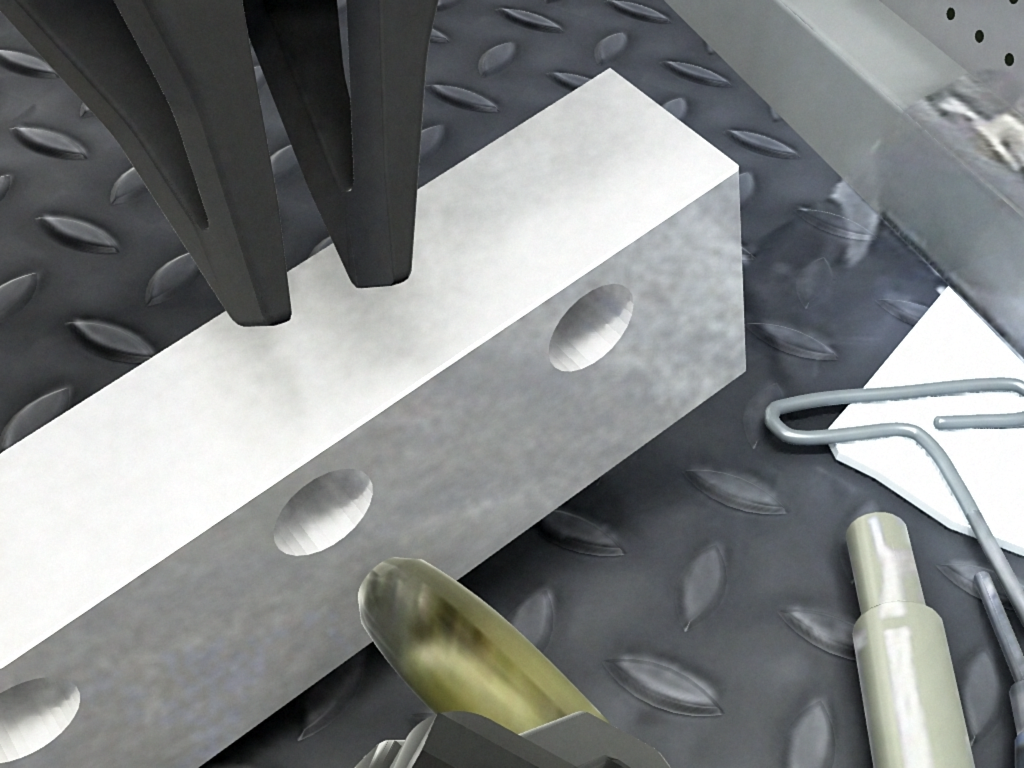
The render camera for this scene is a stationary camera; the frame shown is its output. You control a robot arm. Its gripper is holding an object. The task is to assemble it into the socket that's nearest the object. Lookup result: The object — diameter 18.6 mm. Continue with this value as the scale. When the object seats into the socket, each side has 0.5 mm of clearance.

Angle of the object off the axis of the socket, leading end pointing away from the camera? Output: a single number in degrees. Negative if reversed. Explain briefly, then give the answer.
Leading end at (380, 581)
30 mm back along its center line: (502, 694)
If it were straight, that would be at (481, 709)
The difference has a component of 3.4 px away from the camera
At about 2.64 px/mm, that's 3.4 / 2.64 = 1.3 mm
Its rear end leans asin(1.3 / 30) = 2° that way, so its leading end points towards the camera
=> -2
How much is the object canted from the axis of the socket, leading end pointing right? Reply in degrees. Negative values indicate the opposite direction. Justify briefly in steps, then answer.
Leading end at (380, 581)
30 mm back along its center line: (502, 694)
If it were straight, that would be at (481, 709)
The difference has a component of 25.5 px right
At about 6.39 px/mm, that's 25.5 / 6.39 = 4.0 mm
Its rear end leans asin(4.0 / 30) = 8° that way, so its leading end points left
=> -8
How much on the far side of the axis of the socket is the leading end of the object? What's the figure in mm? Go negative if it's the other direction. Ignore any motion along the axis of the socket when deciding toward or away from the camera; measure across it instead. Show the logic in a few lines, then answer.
Leading end at (380, 581), socket at (324, 512)
Gap along the axis ≈ 15.0 mm
Pushed straight in, it lands at (335, 523)
Its miss has a component of 15.2 px away from the camera
Scale that way ≈ 3.23 px/mm
Offset = 15.2 / 3.23 = 4.7 mm
=> 4.7
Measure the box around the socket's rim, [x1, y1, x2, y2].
[273, 468, 372, 555]
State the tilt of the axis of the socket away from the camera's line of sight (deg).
55 degrees
